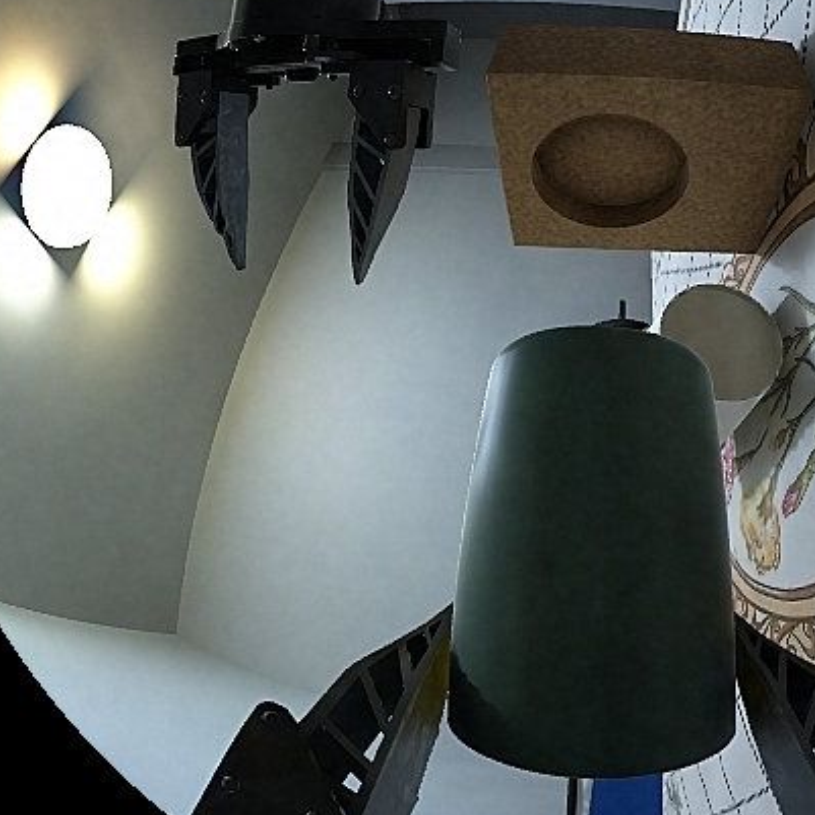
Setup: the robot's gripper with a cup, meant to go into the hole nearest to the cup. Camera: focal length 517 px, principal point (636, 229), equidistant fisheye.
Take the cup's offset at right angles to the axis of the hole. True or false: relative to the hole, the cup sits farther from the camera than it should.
False

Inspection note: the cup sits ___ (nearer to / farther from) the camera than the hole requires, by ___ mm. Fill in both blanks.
Nearer to, 10 mm

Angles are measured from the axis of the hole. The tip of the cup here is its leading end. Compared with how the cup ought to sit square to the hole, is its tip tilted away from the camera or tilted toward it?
Toward it

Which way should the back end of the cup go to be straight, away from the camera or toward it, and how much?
Toward the camera, 5 degrees.

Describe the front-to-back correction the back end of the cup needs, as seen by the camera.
Leaning toward the camera
